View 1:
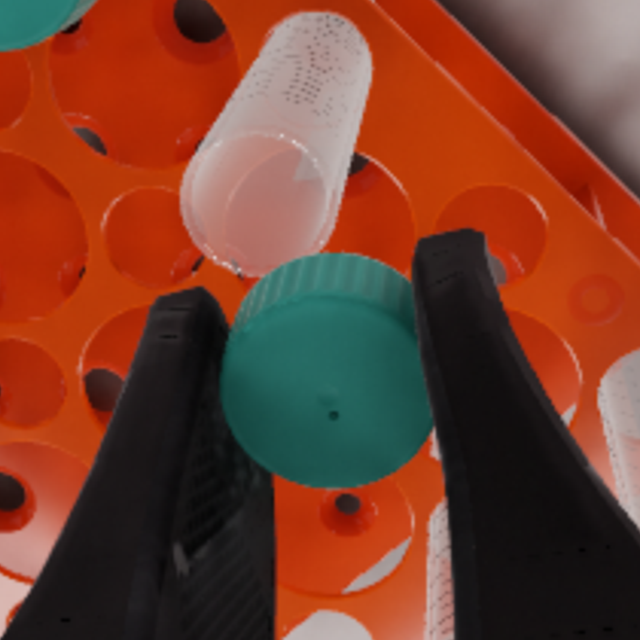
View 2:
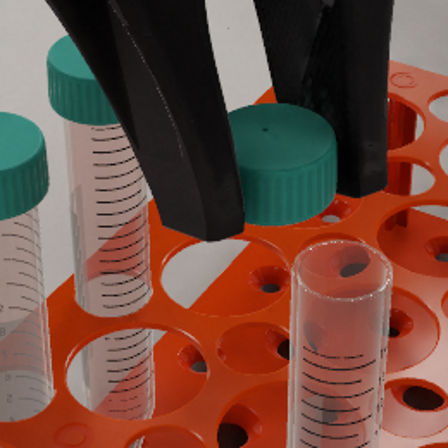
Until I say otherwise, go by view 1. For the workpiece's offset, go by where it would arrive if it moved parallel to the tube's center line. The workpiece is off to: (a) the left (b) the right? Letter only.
b

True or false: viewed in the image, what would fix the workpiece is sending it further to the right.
False

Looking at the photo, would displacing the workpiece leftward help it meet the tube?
Yes

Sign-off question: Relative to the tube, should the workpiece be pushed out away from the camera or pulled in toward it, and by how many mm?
In toward the camera, 9.5 mm

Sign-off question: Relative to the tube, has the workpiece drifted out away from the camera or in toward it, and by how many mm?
Out away from the camera, 9.5 mm
